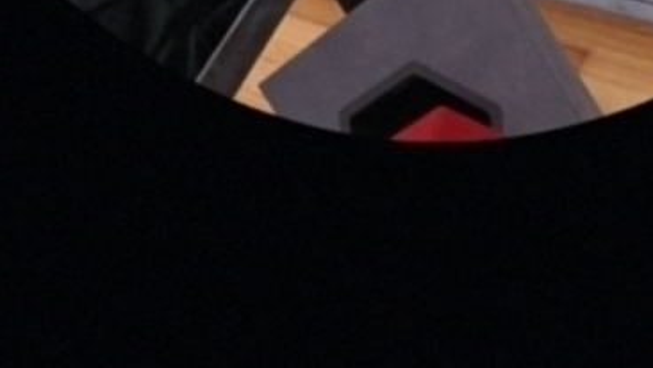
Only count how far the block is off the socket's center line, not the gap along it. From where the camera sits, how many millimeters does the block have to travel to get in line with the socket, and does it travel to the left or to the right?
12.6 mm, to the left
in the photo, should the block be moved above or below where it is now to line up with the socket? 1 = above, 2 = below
1
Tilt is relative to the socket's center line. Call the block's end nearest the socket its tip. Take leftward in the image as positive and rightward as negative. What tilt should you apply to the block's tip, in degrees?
-13.4°
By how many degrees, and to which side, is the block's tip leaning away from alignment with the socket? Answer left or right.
13.4 degrees, left
